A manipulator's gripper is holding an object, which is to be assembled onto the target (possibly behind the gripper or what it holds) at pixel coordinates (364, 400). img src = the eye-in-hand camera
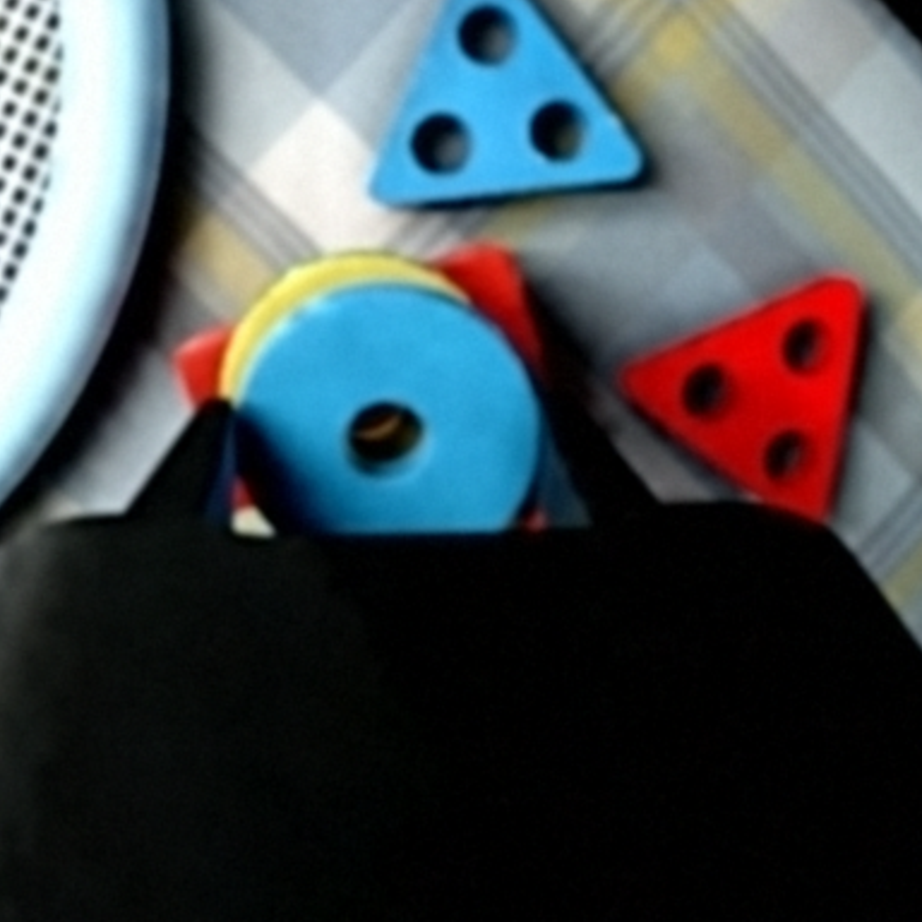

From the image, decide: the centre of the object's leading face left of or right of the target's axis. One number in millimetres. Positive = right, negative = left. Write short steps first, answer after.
Leading end at (385, 423), target at (364, 400)
Gap along the axis ≈ 5.5 mm
Pushed straight on, it lands at (384, 416)
Its miss has a component of 20.3 px right
Scale that way ≈ 6.54 px/mm
Offset = 20.3 / 6.54 = 3.1 mm
Answer: +3.1

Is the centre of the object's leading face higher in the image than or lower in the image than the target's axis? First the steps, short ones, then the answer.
Leading end at (385, 423), target at (364, 400)
Gap along the axis ≈ 5.5 mm
Pushed straight on, it lands at (384, 416)
Its miss has a component of 16.3 px down in the image
Scale that way ≈ 6.44 px/mm
Offset = 16.3 / 6.44 = 2.5 mm
Answer: lower

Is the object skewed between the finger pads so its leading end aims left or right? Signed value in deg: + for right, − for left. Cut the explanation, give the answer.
0
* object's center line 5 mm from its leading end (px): (386, 435)
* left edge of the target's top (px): (220, 400)
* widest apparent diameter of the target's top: 287 px
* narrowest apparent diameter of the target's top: 280 px
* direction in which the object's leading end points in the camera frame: [-0.01, -0.26, 0.97]
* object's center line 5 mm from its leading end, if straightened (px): (386, 430)
